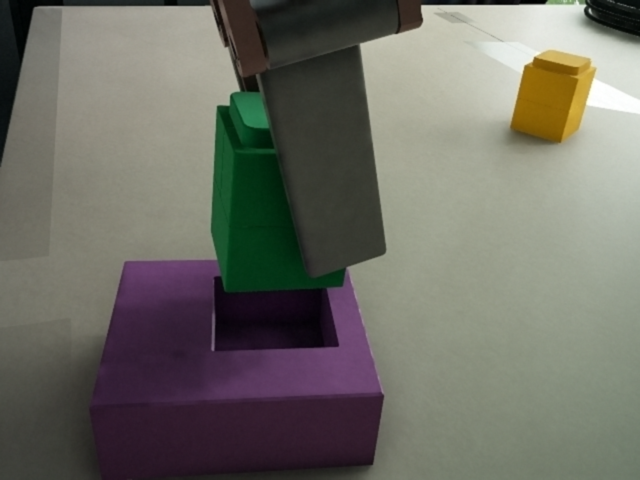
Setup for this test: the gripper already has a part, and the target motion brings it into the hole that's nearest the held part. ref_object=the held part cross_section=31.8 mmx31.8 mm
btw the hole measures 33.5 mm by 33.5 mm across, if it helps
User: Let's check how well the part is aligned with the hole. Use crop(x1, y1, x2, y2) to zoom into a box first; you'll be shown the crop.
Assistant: crop(120, 140, 400, 420)
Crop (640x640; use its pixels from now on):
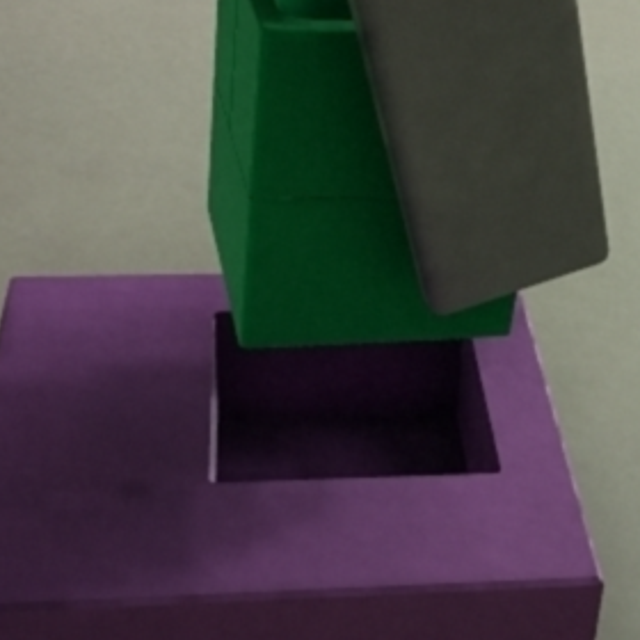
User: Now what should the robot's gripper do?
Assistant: Tilt the part's top 3.7 degrees left, pivoting on its lower end. Roll it 7.8 degrees clockwise, as seen from its top. Shift the part 6.4 mm toward the camera. Then slide it straight in.
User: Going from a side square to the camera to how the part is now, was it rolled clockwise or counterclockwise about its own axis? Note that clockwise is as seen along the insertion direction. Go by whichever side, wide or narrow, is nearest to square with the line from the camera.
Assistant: Counterclockwise
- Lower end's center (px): [351, 268]
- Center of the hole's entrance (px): [348, 387]
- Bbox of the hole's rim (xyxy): [208, 307, 501, 483]
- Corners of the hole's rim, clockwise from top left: [213, 311], [465, 307], [501, 473], [208, 483]
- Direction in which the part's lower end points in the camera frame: [-0.13, 0.86, 0.50]
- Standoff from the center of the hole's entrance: 13.4 mm
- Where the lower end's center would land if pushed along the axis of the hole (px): [349, 356]
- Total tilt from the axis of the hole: 4.0 degrees
